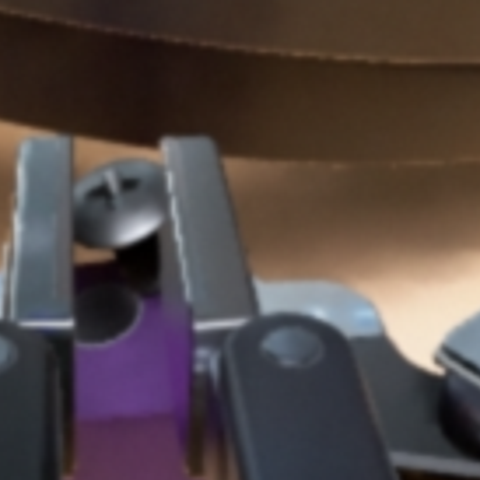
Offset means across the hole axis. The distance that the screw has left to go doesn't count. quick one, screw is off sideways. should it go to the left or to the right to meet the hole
to the left
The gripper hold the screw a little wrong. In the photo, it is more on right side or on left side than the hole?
Right side
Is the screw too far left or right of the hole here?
right
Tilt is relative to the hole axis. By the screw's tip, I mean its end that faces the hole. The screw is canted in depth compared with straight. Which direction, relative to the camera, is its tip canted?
Away from the camera
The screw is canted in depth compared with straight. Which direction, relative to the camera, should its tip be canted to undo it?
Toward the camera
